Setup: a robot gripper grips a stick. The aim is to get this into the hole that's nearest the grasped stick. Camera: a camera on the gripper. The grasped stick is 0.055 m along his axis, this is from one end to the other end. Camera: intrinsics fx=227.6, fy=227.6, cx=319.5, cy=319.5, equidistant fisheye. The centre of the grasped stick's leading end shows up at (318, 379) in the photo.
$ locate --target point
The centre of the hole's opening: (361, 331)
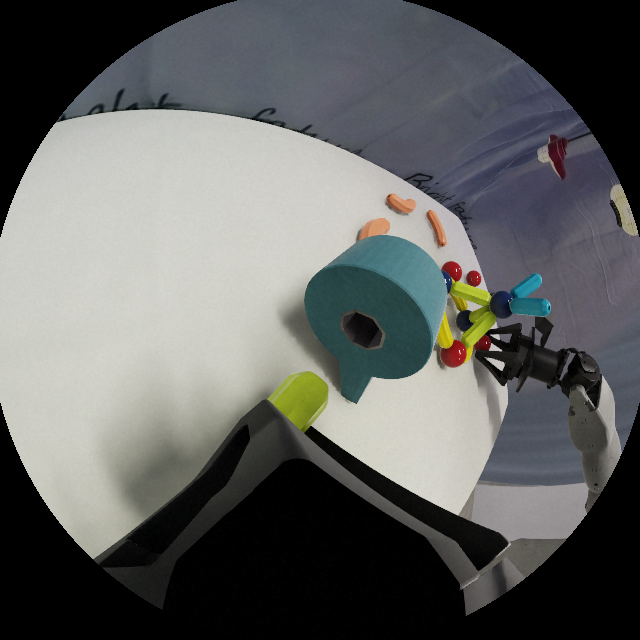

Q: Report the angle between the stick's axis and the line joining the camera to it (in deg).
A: 80.7
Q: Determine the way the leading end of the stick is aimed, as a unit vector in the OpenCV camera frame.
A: [0.64, -0.69, 0.35]
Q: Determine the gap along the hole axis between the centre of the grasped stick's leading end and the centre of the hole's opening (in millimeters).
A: 29.5
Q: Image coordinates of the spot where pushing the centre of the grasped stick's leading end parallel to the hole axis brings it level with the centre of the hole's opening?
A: (354, 333)
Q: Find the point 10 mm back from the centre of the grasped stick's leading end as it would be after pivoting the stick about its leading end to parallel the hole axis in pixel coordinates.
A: (303, 397)
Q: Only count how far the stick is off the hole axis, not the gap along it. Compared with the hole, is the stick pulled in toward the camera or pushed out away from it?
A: Pushed out
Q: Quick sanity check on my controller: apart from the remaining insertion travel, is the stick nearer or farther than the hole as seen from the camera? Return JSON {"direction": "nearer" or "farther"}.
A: {"direction": "farther"}
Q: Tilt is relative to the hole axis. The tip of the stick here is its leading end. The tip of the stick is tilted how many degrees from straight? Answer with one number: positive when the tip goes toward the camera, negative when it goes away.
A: +14.6°
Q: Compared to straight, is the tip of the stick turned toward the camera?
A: Yes
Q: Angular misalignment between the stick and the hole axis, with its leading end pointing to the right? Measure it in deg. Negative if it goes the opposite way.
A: 2.1
